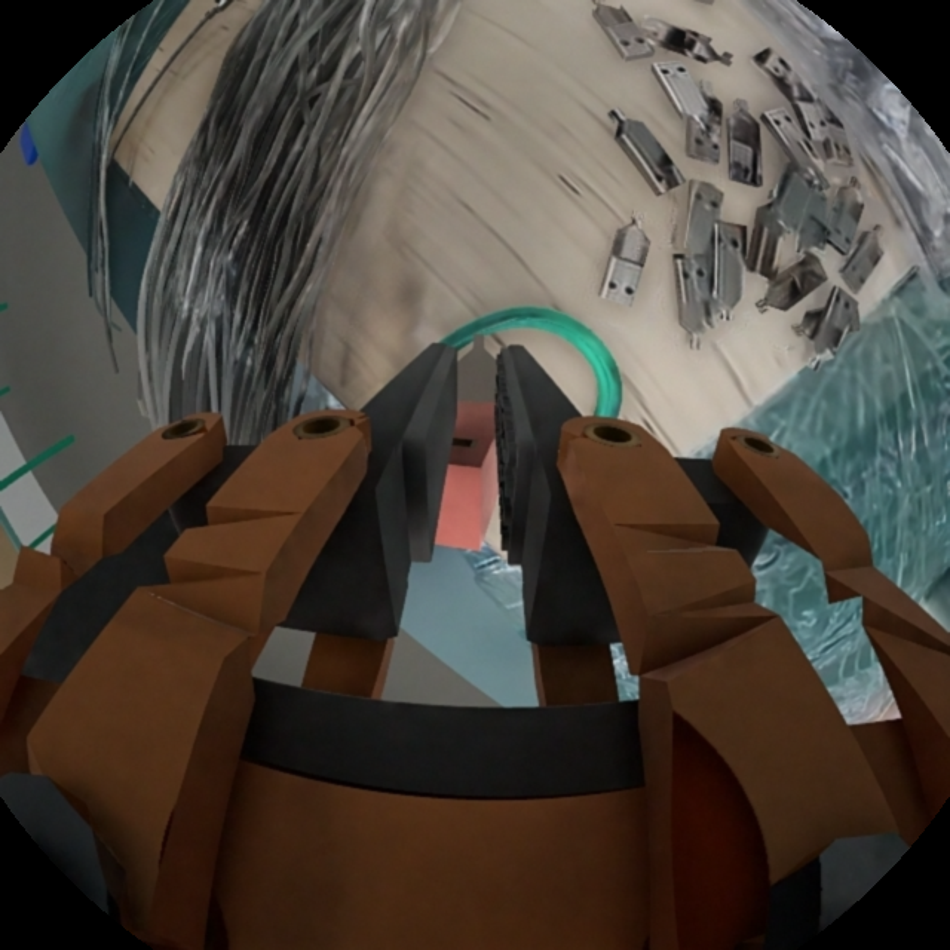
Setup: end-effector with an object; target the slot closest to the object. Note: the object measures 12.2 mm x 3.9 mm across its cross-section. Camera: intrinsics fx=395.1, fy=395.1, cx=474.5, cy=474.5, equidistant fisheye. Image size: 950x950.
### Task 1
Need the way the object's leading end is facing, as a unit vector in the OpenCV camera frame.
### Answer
[-0.03, 0.98, 0.21]
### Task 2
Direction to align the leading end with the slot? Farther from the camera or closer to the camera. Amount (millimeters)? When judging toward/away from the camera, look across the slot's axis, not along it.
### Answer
0.6 mm closer
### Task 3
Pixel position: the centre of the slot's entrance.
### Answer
(449, 441)
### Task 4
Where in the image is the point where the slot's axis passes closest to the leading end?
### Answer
(448, 402)
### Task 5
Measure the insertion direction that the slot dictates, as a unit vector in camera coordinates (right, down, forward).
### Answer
[-0.01, 0.87, 0.49]
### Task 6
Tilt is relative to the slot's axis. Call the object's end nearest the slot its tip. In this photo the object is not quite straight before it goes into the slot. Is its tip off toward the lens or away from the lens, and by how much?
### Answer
Toward the lens, 17.3°
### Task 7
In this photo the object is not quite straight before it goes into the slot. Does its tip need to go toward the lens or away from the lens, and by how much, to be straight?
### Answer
Away from the lens, 17.3°
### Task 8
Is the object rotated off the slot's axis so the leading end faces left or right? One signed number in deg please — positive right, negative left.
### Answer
-1.9
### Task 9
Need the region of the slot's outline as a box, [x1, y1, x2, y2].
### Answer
[425, 435, 473, 446]
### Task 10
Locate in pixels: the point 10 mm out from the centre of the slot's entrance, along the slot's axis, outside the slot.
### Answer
(448, 408)
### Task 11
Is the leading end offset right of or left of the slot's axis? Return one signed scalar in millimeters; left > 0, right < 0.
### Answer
-7.4
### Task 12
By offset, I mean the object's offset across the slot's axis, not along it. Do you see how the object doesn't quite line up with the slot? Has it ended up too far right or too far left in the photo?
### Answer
It's ended up too far right.
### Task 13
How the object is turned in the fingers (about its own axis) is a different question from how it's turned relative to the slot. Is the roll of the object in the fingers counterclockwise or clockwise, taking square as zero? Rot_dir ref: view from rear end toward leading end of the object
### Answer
clockwise
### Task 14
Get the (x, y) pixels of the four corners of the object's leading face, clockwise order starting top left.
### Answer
(452, 401), (455, 401), (498, 402), (496, 402)
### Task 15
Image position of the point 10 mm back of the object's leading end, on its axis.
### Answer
(476, 365)
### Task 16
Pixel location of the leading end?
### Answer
(475, 401)
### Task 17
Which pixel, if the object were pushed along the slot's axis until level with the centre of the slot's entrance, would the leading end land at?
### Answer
(475, 440)
